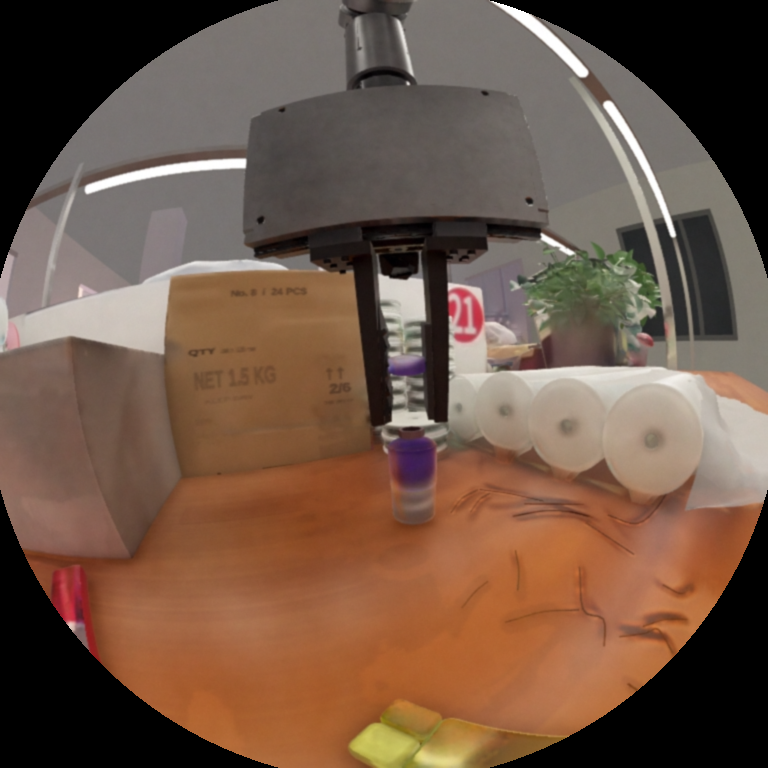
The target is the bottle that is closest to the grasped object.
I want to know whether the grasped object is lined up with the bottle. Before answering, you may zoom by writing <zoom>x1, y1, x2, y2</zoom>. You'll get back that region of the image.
<zoom>370, 340, 490, 460</zoom>
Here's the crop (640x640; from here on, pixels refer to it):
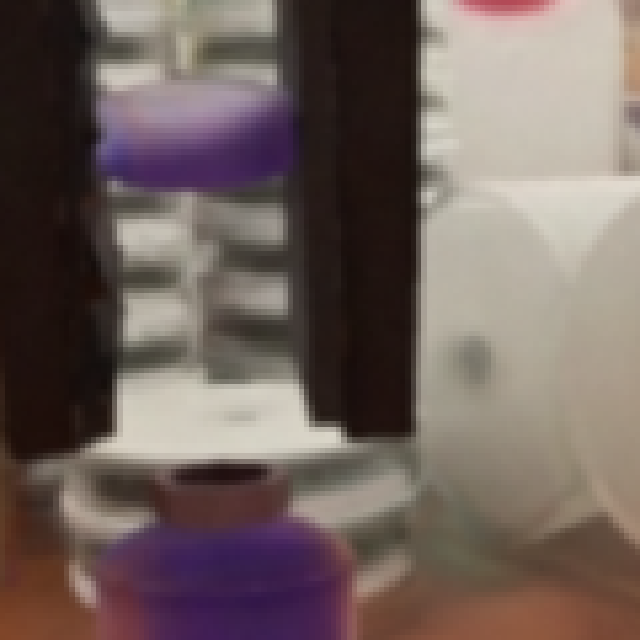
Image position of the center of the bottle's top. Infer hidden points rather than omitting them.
(220, 473)
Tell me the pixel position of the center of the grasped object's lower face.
(197, 170)
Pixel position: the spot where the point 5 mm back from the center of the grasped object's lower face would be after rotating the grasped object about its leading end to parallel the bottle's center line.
(193, 115)
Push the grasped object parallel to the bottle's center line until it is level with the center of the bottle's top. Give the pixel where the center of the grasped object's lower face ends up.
(213, 490)
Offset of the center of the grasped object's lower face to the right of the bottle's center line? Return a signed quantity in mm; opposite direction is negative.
-1
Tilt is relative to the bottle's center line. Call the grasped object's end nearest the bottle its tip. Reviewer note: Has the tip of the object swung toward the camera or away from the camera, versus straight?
The tip has swung 12.9° away from the camera.
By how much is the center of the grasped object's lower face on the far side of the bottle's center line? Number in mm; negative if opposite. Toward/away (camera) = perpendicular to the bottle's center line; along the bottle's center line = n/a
-6
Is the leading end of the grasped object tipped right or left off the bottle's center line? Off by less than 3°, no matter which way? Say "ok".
ok
